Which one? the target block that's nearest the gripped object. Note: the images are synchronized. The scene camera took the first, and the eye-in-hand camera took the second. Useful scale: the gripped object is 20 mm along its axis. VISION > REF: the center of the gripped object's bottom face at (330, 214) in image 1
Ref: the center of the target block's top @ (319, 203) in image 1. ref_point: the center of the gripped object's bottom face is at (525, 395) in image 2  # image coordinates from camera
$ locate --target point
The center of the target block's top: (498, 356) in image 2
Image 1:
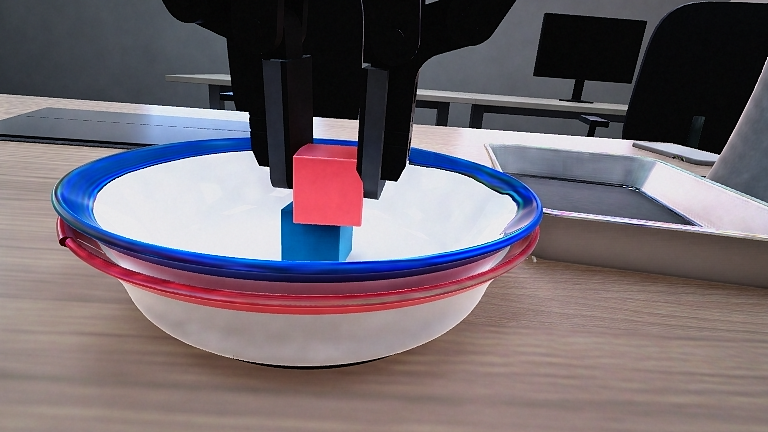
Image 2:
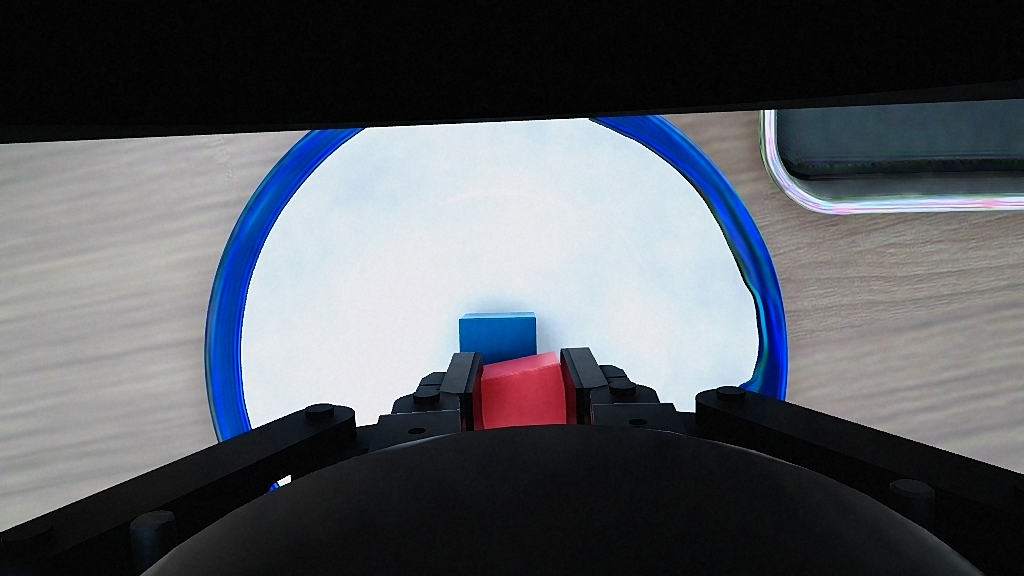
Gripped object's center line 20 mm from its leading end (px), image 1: (332, 152)
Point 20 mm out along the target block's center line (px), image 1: (321, 146)
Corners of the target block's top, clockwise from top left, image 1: (279, 209), (301, 192), (355, 199), (340, 216)
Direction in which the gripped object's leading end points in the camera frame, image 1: [-0.07, 0.94, 0.34]
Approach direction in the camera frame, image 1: [-0.07, 0.94, 0.33]
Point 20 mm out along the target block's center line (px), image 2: (495, 368)
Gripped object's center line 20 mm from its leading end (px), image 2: (525, 413)
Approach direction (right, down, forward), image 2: [0.01, -0.04, 1.00]
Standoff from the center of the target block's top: 0.0004 m
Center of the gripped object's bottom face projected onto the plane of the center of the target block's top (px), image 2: (525, 394)
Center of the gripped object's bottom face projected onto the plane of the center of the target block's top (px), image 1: (330, 215)
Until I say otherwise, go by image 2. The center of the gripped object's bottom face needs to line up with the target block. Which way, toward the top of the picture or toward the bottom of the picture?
Up
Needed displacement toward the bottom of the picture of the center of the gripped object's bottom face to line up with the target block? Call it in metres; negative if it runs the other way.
-0.0100
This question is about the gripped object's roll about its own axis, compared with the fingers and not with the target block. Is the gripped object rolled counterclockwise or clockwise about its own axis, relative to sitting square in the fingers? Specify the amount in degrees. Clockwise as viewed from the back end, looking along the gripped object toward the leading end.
Counterclockwise, 9 degrees
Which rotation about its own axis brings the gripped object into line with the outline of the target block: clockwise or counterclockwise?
Clockwise
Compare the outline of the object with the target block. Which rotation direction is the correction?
Clockwise
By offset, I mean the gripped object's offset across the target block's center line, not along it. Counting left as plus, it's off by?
-7.0 mm
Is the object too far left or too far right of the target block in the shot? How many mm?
Right, 7.0 mm
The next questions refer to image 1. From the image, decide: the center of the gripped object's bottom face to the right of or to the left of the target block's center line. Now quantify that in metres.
Right, 0.0037 m
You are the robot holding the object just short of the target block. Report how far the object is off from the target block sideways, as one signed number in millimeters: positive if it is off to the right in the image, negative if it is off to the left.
+3.7 mm
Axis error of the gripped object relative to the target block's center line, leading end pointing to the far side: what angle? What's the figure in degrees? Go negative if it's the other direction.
1
